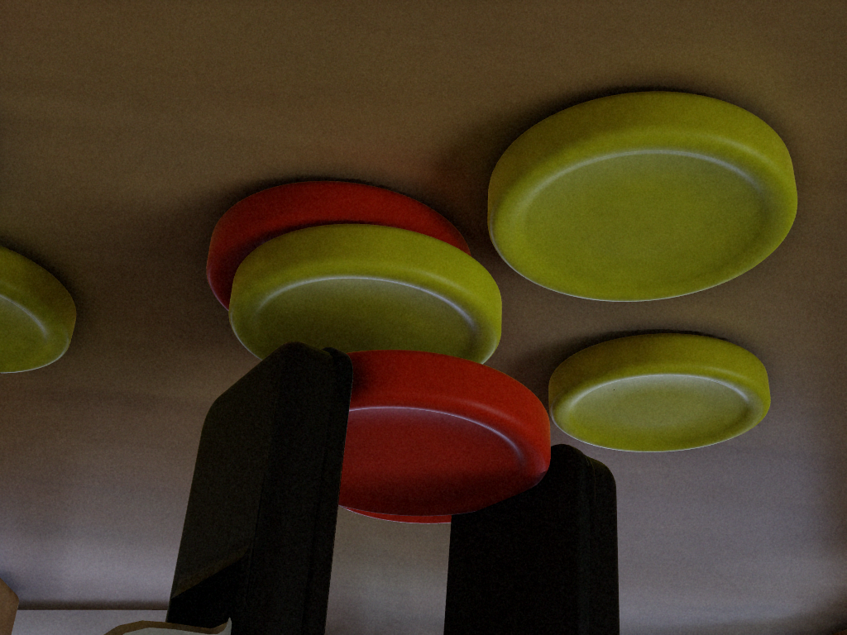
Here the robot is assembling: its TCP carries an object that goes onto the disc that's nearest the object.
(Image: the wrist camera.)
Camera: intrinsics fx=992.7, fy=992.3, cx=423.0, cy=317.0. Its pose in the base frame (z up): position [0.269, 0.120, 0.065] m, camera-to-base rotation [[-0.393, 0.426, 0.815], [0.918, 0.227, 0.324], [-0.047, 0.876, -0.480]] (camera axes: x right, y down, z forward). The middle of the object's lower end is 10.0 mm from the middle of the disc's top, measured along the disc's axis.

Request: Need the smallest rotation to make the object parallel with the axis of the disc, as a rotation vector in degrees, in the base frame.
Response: [-2, 3, 0]
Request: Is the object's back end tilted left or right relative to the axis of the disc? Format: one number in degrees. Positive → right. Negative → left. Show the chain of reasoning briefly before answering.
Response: Leading end at (406, 418)
10 mm back along its center line: (400, 502)
If it were straight, that would be at (401, 504)
The difference has a component of 1.0 px left
At about 9.38 px/mm, that's 1.0 / 9.38 = 0.1 mm
Its back end leans asin(0.1 / 10) = 1° that way, so its leading end points right
Final answer: -1
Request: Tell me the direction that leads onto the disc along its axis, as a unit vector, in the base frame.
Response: [0.00, 0.00, -1.00]
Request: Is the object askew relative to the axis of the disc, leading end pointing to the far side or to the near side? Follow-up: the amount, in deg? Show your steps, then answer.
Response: Leading end at (406, 418)
10 mm back along its center line: (400, 502)
If it were straight, that would be at (401, 504)
The difference has a component of 1.9 px to the near side
At about 2.96 px/mm, that's 1.9 / 2.96 = 0.6 mm
Its back end leans asin(0.6 / 10) = 3° that way, so its leading end points to the far side
Final answer: 3° to the far side
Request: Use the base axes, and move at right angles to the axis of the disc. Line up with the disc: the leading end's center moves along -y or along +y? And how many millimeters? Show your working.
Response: Move right ≈ -5.4 mm, along [-0.33, 0.94, 0.00]
Move to the far side ≈ 0.4 mm, along [0.94, 0.33, 0.00]
y: -5.4 × 0.94 + 0.4 × 0.33 = -4.9 mm
Final answer: 4.9 mm -y
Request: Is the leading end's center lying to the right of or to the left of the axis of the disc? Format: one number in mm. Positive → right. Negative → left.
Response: 5.4
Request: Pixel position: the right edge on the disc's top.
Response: (501, 347)
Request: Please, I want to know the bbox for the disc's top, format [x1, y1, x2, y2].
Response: [226, 265, 500, 394]
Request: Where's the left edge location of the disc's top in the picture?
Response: (227, 327)
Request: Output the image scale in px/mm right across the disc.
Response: 8.6
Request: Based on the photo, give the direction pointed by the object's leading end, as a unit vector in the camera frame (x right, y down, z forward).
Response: [0.05, -0.84, 0.54]
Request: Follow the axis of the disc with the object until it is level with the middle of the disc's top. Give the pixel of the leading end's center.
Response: (411, 339)
